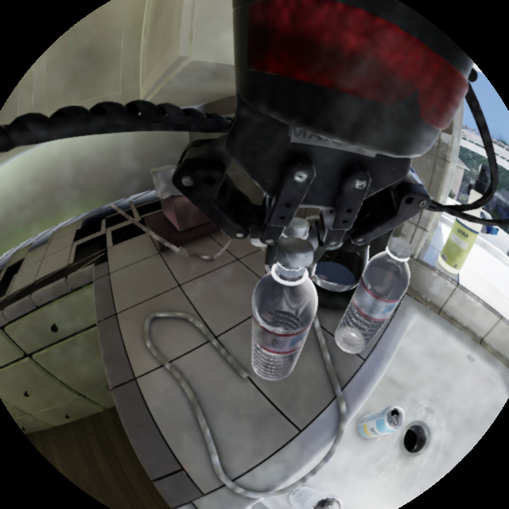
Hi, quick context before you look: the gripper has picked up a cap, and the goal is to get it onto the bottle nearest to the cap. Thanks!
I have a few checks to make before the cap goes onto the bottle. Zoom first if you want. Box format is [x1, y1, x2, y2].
[250, 230, 350, 330]
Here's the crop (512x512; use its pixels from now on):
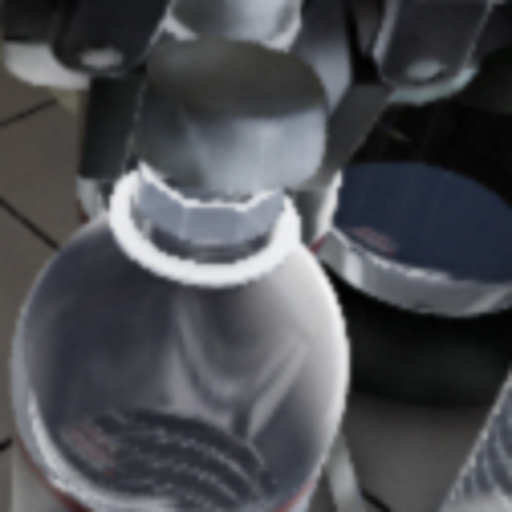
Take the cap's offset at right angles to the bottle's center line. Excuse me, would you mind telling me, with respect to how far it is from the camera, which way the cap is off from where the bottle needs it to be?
Too near the camera
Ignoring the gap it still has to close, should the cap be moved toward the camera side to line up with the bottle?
No
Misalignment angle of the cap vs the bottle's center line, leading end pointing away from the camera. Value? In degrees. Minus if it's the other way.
-7.6
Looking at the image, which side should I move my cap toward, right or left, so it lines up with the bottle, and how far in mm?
Left, 1.1 mm
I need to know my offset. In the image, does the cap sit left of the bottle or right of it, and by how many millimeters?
Right of it, 1.1 mm
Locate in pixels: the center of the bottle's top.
[212, 161]
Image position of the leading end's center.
[222, 142]
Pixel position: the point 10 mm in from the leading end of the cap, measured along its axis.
[231, 82]
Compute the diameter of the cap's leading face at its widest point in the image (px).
199 px
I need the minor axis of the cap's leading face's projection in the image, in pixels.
93 px
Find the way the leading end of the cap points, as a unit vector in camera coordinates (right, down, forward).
[-0.04, 0.88, 0.46]
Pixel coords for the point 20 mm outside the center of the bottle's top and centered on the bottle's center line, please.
[228, 53]
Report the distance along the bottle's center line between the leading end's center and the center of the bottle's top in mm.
8.0 mm
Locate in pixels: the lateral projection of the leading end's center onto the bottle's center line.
[218, 120]
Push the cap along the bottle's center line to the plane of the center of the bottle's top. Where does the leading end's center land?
[216, 185]
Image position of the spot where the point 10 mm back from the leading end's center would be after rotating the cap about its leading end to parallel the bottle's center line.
[231, 86]
